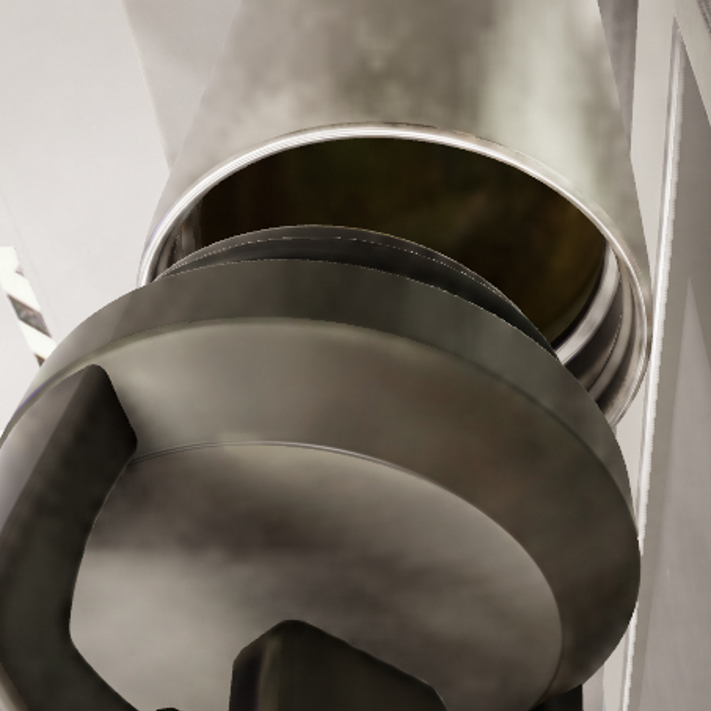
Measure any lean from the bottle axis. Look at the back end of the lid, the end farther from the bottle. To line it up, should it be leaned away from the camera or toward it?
Away
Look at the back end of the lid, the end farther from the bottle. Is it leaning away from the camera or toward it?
Toward it
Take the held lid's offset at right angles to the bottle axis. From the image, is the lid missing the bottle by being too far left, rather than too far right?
Yes
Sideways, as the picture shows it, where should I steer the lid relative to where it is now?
Further right
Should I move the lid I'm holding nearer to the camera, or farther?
I should move it nearer.
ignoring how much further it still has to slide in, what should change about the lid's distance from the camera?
make it closer
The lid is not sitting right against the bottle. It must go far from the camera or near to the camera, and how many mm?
Near to the camera, by 4 mm.
